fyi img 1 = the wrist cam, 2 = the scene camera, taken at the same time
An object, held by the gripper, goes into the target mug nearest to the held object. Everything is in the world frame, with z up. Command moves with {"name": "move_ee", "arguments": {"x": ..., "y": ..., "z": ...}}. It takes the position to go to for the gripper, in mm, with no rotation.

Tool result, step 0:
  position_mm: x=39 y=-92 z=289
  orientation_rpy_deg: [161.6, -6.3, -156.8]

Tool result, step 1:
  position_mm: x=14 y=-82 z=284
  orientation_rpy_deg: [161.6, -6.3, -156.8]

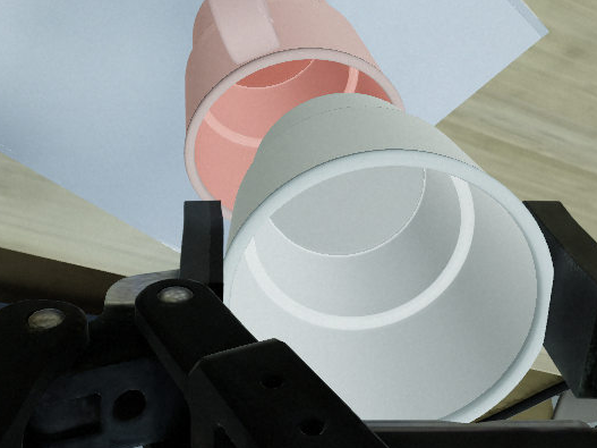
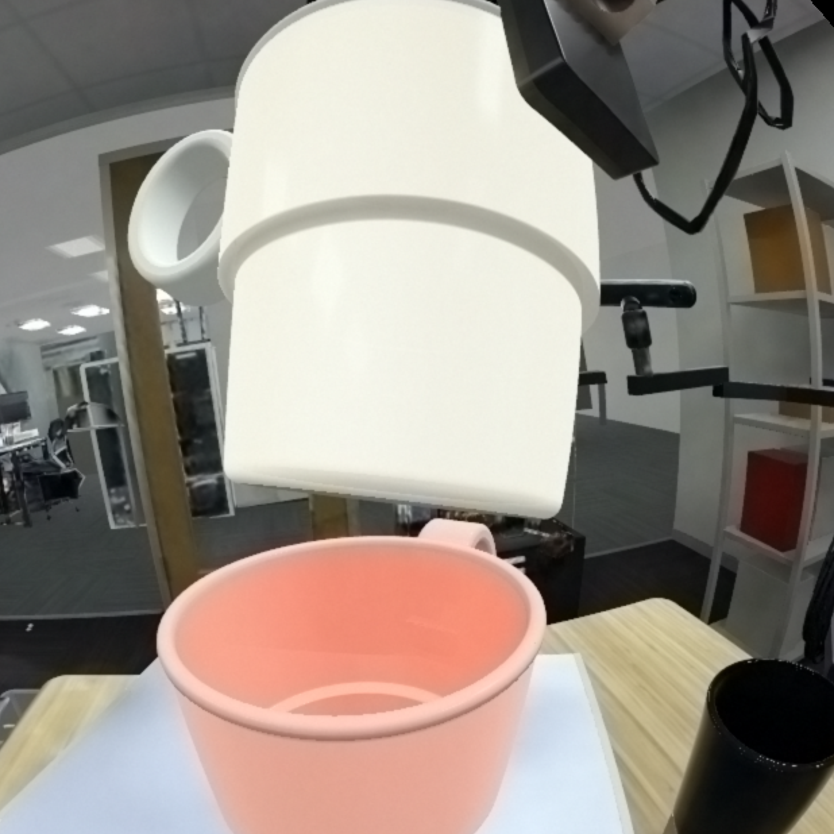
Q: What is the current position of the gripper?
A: x=14 y=-82 z=284
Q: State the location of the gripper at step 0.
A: x=39 y=-92 z=289
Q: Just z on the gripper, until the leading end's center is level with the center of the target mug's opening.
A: {"name": "move_ee", "arguments": {"x": 14, "y": -82, "z": 267}}
